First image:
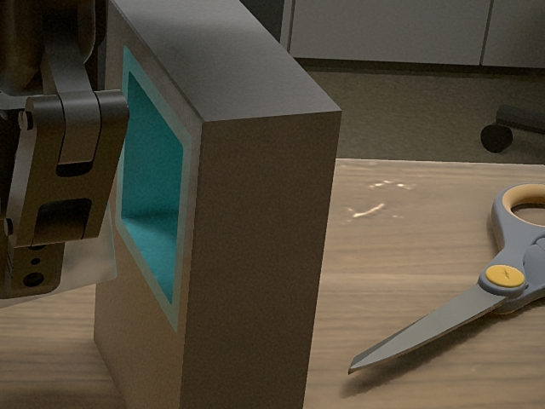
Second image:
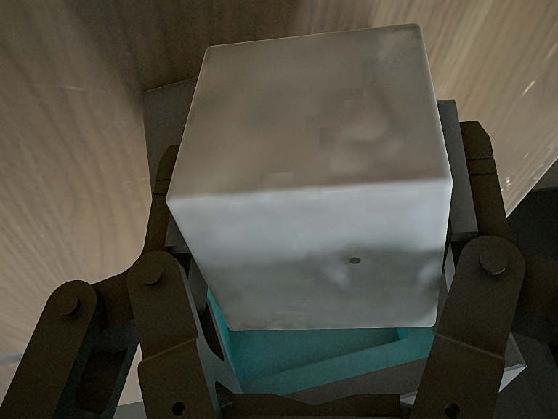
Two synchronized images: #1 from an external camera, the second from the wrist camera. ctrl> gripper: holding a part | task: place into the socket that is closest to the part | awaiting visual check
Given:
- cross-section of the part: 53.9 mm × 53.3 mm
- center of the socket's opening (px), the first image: (149, 185)
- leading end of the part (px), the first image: (90, 167)
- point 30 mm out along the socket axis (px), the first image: (59, 194)
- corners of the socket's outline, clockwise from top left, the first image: (128, 69), (183, 147), (171, 306), (120, 218)
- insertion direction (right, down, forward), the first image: [0.93, -0.10, 0.36]
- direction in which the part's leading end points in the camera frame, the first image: [0.94, -0.24, 0.24]
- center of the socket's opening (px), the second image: (293, 275)
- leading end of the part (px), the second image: (329, 247)
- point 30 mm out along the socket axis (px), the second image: (278, 233)
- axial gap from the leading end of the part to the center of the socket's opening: 0.0164 m
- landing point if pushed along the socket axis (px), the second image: (333, 269)
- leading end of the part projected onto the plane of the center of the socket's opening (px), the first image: (138, 163)
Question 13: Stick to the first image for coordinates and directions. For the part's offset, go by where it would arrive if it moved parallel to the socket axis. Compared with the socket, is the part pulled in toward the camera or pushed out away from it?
Pushed out
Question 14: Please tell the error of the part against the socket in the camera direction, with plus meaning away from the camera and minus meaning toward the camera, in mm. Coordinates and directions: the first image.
+10.5 mm
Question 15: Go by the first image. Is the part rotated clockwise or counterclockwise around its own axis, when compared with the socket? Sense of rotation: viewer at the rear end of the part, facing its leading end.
clockwise
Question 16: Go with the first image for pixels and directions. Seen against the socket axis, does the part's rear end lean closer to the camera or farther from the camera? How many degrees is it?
farther, 7 deg
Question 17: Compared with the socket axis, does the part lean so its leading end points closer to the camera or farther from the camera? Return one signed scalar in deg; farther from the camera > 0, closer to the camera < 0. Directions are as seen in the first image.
-7
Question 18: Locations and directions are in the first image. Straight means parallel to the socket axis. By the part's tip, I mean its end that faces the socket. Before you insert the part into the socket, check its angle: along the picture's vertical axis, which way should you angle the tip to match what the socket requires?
Down
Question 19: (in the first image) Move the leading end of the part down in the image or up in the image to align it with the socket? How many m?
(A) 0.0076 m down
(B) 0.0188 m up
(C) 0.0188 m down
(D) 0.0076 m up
A
